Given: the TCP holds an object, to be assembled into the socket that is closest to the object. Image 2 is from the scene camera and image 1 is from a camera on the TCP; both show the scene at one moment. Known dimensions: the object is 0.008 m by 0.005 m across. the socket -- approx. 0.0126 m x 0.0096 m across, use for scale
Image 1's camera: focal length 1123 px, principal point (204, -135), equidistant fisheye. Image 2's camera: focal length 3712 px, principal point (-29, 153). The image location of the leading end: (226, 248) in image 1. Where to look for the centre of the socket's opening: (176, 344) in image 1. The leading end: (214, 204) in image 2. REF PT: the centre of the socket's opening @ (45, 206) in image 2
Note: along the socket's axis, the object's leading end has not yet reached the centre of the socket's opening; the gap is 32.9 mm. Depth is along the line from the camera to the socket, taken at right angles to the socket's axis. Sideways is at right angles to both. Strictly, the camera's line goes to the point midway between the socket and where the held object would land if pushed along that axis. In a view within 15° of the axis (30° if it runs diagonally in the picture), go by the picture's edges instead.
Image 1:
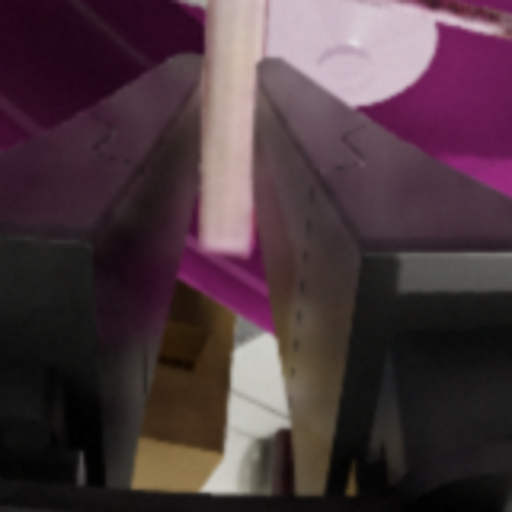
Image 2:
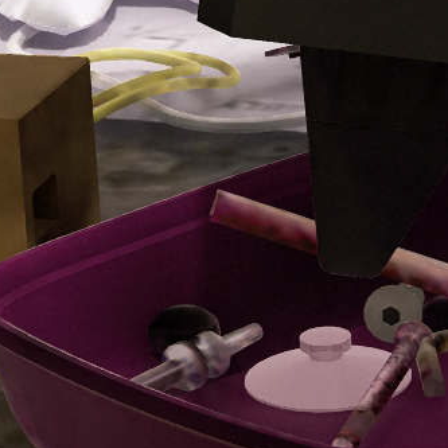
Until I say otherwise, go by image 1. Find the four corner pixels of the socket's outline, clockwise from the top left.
(145, 314), (212, 330), (208, 374), (138, 359)
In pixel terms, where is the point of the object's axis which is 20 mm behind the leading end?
(232, 132)
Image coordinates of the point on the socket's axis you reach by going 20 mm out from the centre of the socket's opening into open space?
(207, 284)
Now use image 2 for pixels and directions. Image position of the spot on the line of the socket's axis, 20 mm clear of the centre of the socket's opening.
(147, 212)
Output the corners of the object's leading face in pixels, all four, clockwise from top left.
(218, 188), (219, 194), (210, 220), (209, 214)
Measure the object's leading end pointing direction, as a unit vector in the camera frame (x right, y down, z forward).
[-0.95, -0.31, 0.00]
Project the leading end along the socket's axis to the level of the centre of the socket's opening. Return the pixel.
(45, 195)
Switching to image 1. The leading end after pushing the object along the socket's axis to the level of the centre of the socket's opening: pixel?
(172, 353)
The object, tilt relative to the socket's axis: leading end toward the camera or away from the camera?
toward
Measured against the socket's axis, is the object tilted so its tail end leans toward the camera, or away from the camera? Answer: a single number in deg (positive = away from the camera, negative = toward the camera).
17
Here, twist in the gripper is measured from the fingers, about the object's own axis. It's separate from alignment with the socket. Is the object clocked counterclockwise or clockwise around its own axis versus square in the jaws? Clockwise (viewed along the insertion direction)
clockwise
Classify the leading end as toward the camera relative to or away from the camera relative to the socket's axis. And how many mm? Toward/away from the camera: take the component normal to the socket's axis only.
2 mm toward
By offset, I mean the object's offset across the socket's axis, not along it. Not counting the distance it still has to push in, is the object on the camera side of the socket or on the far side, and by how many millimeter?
On the camera side, 2 mm.
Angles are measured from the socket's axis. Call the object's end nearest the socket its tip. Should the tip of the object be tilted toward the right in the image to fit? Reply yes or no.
no
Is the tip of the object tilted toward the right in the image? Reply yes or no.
yes
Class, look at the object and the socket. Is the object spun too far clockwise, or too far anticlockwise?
clockwise
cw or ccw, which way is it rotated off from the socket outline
cw
